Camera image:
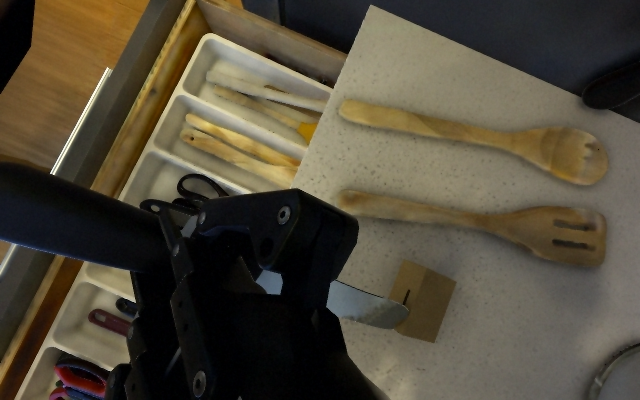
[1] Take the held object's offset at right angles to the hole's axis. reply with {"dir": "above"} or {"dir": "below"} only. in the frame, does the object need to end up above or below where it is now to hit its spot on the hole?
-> {"dir": "above"}
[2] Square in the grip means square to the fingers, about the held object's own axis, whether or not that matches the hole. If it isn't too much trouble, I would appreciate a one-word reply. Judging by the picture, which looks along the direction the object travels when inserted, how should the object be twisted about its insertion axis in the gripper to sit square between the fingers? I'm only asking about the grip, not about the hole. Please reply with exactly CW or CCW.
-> CCW
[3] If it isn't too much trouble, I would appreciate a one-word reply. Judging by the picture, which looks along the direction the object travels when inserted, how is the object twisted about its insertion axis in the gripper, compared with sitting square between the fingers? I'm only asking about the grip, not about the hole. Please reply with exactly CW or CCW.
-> CW
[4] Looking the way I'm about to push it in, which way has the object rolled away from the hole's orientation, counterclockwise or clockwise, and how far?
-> Clockwise, 21°.
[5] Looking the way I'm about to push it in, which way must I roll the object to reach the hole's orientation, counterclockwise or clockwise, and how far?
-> Counterclockwise, 21°.
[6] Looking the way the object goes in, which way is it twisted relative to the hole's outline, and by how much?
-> Clockwise, 21°
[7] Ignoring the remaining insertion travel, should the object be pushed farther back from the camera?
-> Yes.
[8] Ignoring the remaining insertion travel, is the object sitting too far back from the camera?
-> No.
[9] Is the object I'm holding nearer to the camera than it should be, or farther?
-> It's nearer than it should be.
